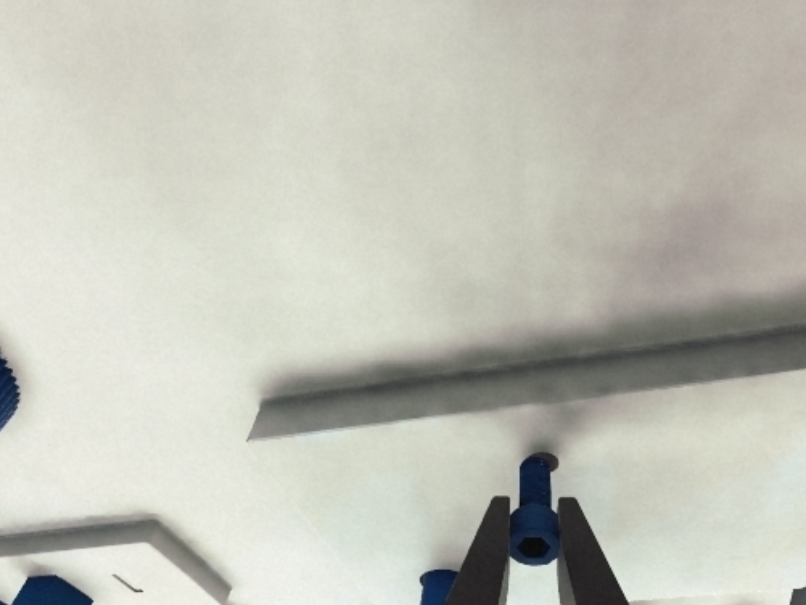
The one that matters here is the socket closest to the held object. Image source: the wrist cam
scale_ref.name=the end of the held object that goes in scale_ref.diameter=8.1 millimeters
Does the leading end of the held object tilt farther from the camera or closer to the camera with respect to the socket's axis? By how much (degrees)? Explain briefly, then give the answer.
Leading end at (534, 466)
20 mm back along its center line: (534, 521)
If it were straight, that would be at (534, 532)
The difference has a component of 9.5 px closer to the camera
At about 2.3 px/mm, that's 9.5 / 2.3 = 4.1 mm
Its back end leans asin(4.1 / 20) = 12° that way, so its leading end points farther from the camera
So: farther, 12 degrees
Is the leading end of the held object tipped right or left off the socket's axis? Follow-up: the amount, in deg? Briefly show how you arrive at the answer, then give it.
Leading end at (534, 466)
20 mm back along its center line: (534, 521)
If it were straight, that would be at (534, 532)
The difference has a component of 0.5 px left
At about 4.19 px/mm, that's 0.5 / 4.19 = 0.1 mm
Its back end leans asin(0.1 / 20) = 0° that way
So: 0 degrees
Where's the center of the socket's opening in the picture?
(541, 463)
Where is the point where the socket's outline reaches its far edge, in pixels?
(541, 474)
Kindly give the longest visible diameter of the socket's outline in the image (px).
34 px
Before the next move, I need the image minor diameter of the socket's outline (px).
21 px
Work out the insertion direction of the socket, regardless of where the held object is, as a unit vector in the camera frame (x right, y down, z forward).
[0.03, -0.72, 0.70]
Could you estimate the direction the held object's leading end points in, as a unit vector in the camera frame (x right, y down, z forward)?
[0.04, -0.56, 0.83]
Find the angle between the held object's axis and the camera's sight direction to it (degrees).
40 degrees
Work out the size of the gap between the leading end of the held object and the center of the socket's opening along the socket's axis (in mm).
1.5 mm
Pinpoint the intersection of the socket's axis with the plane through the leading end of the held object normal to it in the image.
(541, 468)
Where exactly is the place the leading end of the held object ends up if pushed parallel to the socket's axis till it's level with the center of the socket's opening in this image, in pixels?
(534, 462)
